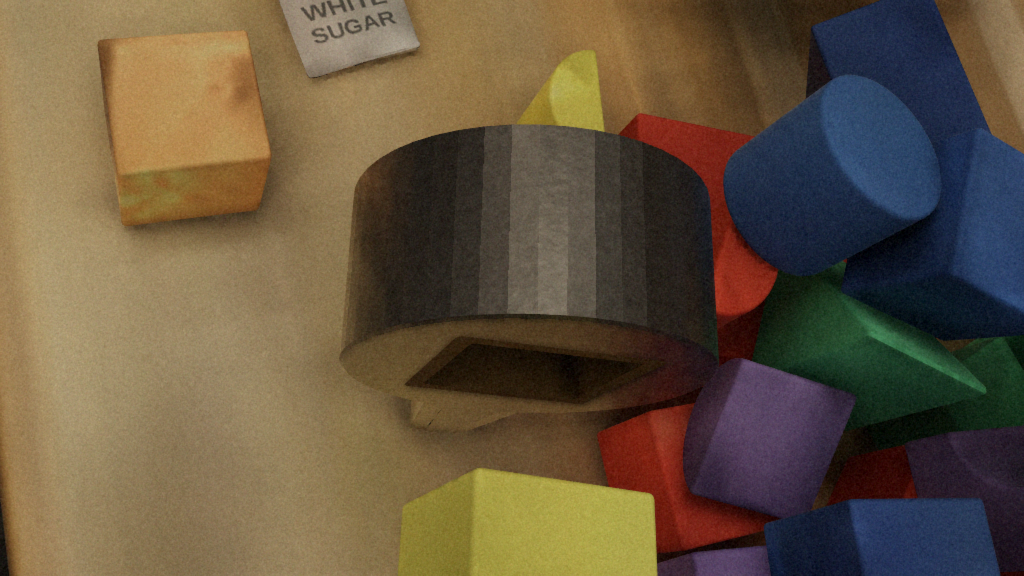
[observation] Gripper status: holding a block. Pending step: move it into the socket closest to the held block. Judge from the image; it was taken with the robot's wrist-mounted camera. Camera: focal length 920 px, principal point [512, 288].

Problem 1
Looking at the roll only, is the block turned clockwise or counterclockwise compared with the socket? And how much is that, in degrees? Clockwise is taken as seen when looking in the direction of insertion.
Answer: 7° clockwise
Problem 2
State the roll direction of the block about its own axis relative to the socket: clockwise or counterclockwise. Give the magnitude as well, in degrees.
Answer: 7° clockwise
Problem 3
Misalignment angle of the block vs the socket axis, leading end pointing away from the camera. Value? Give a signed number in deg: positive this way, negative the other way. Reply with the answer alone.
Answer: 6
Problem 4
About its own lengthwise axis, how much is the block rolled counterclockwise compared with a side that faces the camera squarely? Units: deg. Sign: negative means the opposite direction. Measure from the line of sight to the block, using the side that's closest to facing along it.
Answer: -28
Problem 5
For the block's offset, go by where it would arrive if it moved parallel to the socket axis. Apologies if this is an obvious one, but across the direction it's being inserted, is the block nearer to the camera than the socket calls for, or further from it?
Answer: nearer
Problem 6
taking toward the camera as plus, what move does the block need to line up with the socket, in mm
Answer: -15 mm
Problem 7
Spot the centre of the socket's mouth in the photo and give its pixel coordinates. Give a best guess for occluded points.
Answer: [528, 374]
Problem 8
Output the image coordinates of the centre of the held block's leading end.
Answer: [523, 497]
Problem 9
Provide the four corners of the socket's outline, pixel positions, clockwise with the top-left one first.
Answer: [423, 383], [471, 343], [644, 364], [573, 399]
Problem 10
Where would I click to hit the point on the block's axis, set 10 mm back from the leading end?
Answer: [523, 551]
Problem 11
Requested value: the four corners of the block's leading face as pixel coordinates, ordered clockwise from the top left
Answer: [400, 503], [476, 464], [656, 491], [560, 523]
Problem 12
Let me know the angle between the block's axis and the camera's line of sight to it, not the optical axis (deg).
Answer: 77
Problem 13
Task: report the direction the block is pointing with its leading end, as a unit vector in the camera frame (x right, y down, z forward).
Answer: [0.02, -0.90, 0.43]
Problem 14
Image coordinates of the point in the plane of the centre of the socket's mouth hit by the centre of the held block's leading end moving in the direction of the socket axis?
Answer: [526, 355]
